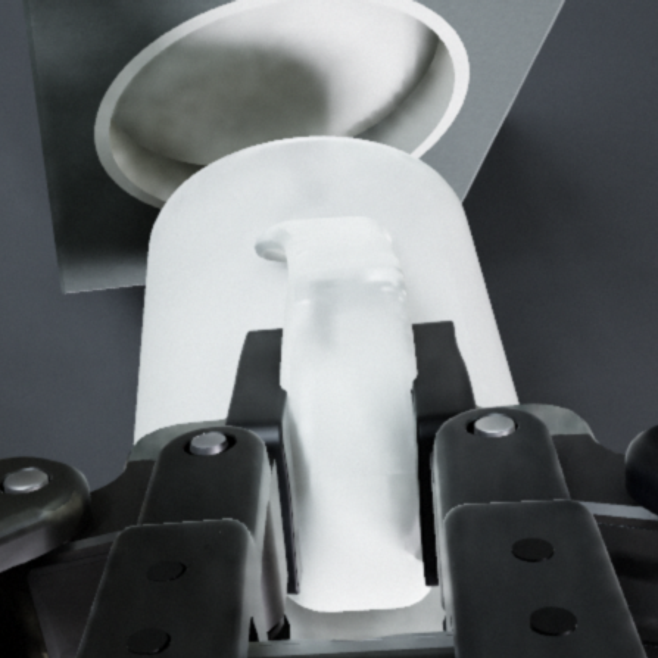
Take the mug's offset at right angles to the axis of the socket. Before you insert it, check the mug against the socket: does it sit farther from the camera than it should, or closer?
Farther
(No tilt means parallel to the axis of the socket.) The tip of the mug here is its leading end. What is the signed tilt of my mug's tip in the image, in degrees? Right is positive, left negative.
6°
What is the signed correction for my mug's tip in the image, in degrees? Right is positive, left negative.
-6°
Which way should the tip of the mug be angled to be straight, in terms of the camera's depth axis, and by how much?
Toward the camera, 11°
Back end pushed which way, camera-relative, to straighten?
Away from the camera.
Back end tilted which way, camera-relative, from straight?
Toward the camera.
